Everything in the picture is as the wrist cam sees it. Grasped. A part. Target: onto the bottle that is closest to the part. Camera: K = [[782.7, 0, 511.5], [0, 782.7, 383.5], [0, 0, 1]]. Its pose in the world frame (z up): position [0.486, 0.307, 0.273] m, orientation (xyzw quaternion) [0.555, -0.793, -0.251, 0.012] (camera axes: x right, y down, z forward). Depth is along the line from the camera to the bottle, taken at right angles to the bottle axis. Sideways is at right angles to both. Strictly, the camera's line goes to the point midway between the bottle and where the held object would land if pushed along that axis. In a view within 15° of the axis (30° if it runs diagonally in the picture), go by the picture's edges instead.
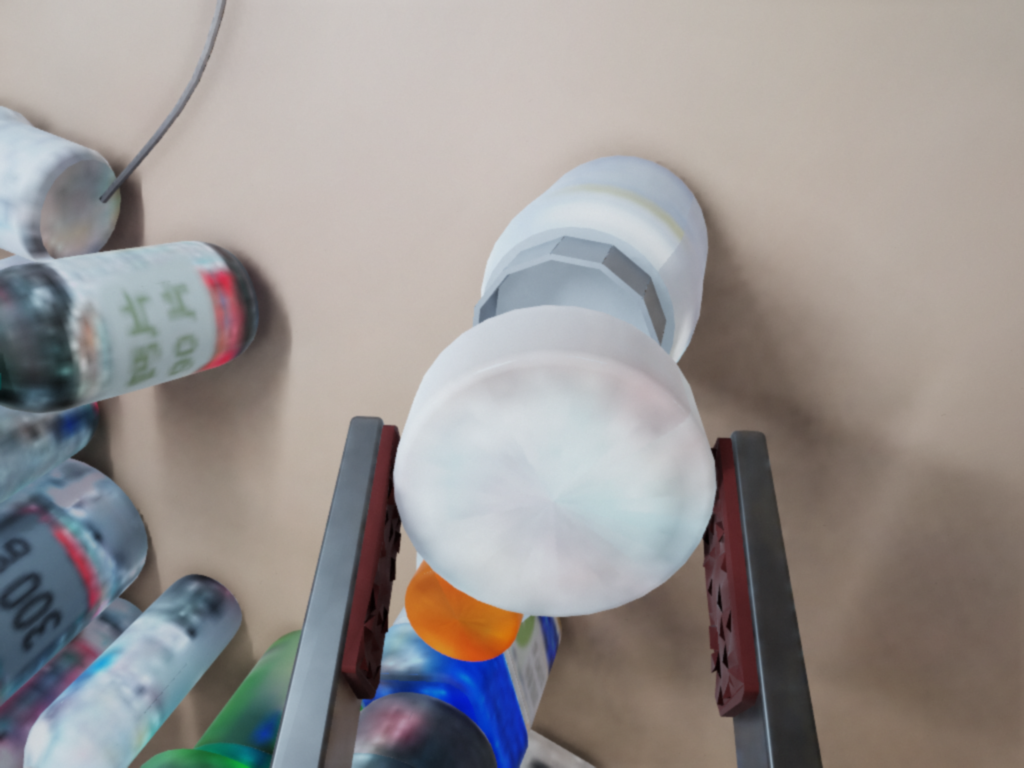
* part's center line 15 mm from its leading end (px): (553, 483)

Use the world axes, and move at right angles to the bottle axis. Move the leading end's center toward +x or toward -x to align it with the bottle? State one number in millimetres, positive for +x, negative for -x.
1.1

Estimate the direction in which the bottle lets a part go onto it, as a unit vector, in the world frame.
[0.00, 0.00, -1.00]
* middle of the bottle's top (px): (561, 349)

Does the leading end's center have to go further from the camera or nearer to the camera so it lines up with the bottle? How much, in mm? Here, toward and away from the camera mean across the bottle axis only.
further, 5.0 mm

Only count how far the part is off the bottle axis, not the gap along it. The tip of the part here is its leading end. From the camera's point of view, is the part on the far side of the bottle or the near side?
The near side
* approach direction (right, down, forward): [0.26, -0.41, 0.87]

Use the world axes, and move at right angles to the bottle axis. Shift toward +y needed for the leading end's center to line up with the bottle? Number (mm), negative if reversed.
8.1

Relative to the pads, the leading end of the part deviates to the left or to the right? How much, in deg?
left, 0.5 degrees
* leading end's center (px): (553, 434)

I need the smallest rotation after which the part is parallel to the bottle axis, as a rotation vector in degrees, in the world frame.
[-10, 7, 0]
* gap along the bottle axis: 45.0 mm

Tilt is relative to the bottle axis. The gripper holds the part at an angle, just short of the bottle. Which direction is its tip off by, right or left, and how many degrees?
Left, 12.3 degrees
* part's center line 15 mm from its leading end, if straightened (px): (533, 477)
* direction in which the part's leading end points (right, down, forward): [0.05, -0.47, 0.88]
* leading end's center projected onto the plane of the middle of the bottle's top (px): (594, 343)

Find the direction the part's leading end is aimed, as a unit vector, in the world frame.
[0.13, 0.17, -0.98]
